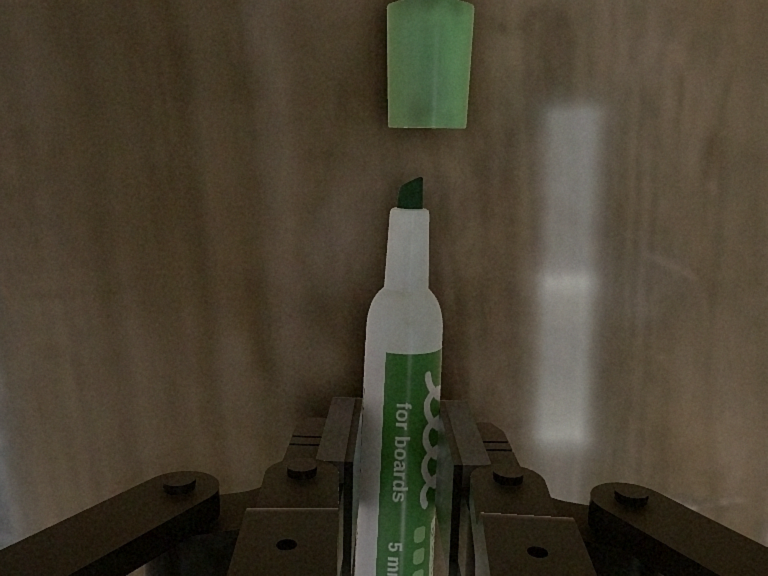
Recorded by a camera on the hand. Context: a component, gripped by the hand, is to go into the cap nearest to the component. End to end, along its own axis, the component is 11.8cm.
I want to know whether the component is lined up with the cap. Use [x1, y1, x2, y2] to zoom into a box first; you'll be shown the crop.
[320, 70, 550, 300]
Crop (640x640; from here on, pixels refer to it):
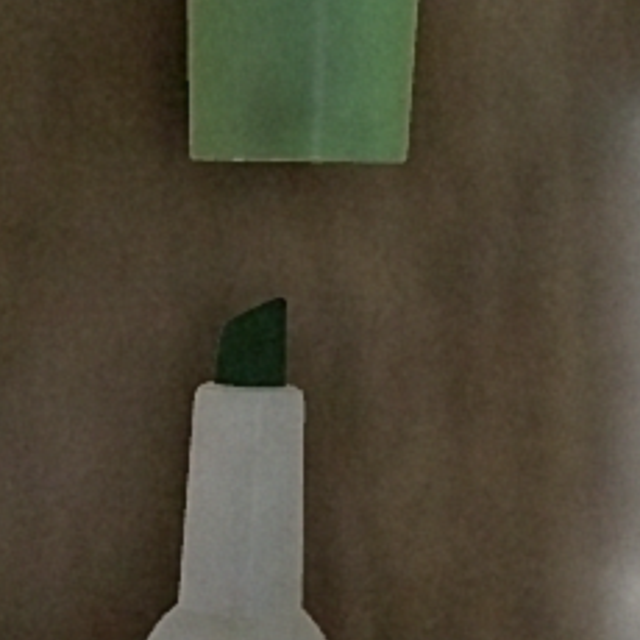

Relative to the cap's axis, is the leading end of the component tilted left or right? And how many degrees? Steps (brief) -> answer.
Leading end at (265, 296)
20 mm back along its center line: (252, 567)
If it were straight, that would be at (258, 565)
The difference has a component of 5.2 px left
At about 13.39 px/mm, that's 5.2 / 13.39 = 0.4 mm
Its tail end leans asin(0.4 / 20) = 1° that way, so its leading end points right
Answer: 1° right

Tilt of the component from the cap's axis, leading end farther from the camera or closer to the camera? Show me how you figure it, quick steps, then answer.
If it were straight, the component would be seen about 94° from end-on
It's seen about 91° from end-on
Its tail end leans 94 - 91 = 3° closer to the camera, so its leading end points farther from the camera
Answer: farther
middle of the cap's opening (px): (297, 160)
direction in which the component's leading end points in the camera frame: [0.04, -0.98, -0.18]
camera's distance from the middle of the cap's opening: 14.5 cm
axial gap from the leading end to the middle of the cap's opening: 9.6 mm
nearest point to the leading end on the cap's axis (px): (294, 295)
